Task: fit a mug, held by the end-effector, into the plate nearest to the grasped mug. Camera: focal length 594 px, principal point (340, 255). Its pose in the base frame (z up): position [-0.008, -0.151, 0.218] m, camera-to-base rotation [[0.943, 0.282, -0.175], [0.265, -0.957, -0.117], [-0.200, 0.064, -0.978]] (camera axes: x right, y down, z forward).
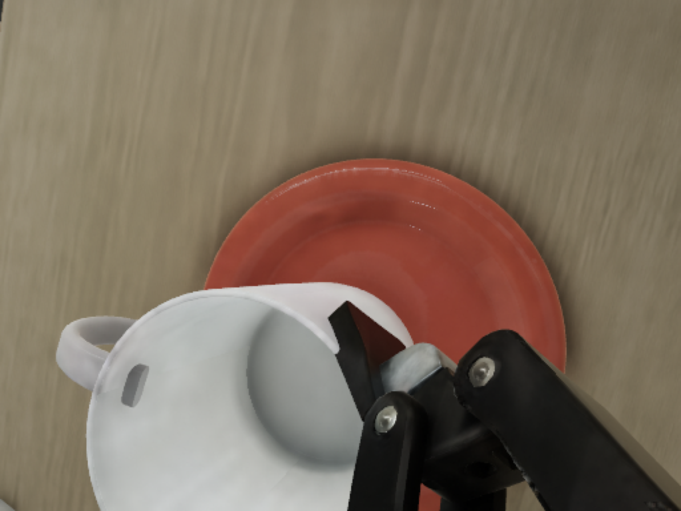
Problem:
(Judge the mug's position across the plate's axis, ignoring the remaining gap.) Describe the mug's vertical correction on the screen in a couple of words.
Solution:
Move it up

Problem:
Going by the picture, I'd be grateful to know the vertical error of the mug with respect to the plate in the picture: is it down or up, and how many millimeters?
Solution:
Down, 8.0 mm

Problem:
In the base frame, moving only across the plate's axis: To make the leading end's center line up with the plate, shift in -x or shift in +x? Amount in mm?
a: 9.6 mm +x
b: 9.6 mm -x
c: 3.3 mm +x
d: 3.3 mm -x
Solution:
a

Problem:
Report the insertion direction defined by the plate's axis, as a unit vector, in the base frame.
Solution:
[0.00, 0.00, -1.00]

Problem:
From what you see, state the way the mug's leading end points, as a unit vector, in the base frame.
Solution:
[0.08, -0.01, -1.00]

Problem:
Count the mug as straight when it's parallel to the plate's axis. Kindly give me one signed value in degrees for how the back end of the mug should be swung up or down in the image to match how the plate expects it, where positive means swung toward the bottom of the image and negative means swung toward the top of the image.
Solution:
+2°

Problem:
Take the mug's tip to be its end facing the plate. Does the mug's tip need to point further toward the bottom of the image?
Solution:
No

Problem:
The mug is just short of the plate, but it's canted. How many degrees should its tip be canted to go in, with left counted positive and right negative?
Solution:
+4°

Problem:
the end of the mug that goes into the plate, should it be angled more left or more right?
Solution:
left
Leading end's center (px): (332, 372)
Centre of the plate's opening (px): (367, 349)
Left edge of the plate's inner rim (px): (222, 342)
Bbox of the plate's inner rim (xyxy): [223, 194, 528, 498]
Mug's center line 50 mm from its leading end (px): (281, 411)
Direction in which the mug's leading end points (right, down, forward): [0.27, -0.03, 0.96]
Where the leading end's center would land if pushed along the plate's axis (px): (335, 368)
